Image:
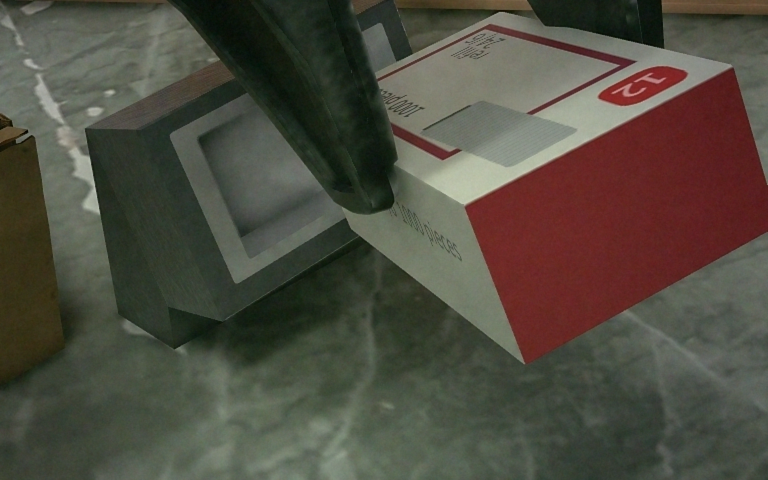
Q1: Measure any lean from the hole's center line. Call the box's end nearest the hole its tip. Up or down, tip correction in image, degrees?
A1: Down 10°
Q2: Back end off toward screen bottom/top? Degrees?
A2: Toward screen bottom, 10°
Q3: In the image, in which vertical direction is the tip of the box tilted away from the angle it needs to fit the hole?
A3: Up
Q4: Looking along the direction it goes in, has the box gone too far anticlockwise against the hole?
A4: Yes
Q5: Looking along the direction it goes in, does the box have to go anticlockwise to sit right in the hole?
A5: No
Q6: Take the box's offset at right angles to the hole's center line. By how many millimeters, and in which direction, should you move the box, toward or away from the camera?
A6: 7.3 mm toward the camera
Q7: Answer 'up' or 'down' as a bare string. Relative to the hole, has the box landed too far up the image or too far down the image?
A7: up
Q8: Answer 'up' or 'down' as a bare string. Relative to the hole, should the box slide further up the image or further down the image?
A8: down
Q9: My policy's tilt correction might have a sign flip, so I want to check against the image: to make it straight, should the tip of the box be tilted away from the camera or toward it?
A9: The tip should be tilted toward the camera.
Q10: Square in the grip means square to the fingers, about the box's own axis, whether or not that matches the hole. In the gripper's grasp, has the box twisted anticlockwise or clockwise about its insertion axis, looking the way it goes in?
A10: Anticlockwise
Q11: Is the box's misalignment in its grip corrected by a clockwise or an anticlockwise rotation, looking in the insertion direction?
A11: Clockwise
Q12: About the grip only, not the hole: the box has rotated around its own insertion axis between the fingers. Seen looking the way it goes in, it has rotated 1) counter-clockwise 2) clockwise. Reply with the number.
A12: 1
